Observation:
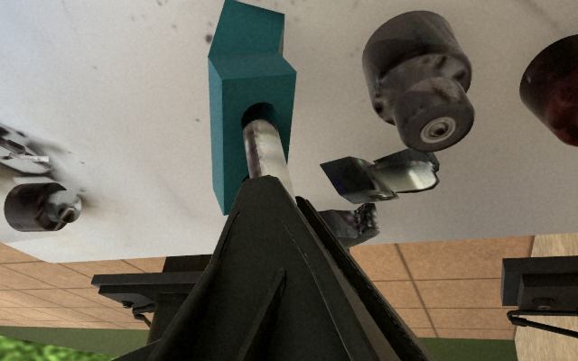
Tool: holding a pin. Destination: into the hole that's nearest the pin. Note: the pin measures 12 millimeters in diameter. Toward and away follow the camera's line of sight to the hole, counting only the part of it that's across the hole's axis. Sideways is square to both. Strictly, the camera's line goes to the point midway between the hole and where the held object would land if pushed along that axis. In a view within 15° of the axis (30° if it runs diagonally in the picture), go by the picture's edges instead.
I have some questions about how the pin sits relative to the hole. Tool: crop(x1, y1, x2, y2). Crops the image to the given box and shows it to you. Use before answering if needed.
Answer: crop(200, 70, 320, 190)
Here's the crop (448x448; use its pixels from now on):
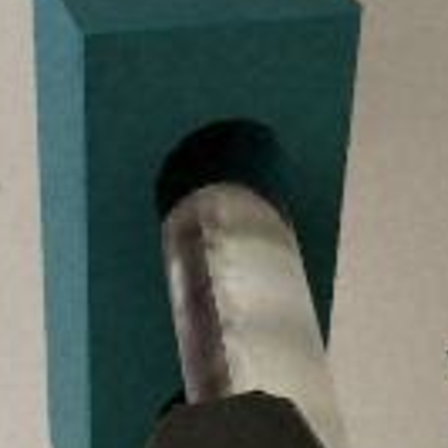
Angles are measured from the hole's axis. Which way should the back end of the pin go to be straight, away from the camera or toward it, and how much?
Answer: Toward the camera, 4 degrees.
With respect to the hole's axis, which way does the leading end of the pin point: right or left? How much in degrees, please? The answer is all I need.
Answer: 13° right
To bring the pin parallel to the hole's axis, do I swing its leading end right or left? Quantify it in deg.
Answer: 13° left
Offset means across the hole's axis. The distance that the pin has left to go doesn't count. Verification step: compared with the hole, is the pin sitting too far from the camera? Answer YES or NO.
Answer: YES
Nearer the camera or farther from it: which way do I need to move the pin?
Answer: Nearer the camera.
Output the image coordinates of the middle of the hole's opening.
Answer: [226, 186]
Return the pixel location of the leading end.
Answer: [224, 223]
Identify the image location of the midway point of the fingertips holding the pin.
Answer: [360, 432]
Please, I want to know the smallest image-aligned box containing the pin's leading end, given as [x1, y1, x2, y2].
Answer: [159, 172, 288, 270]
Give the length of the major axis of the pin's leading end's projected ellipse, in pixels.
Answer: 131
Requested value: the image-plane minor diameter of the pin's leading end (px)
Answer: 97
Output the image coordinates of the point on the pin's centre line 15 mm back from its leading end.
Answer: [249, 338]
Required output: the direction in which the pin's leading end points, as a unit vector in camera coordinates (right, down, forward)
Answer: [-0.19, -0.74, 0.64]
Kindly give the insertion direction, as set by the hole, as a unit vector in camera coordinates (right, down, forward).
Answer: [-0.37, -0.60, 0.71]
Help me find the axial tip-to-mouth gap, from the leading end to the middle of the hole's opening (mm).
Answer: 2.6
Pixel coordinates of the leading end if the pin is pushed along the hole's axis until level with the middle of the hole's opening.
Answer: [215, 208]
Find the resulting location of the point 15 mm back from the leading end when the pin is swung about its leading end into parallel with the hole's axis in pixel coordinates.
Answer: [279, 311]
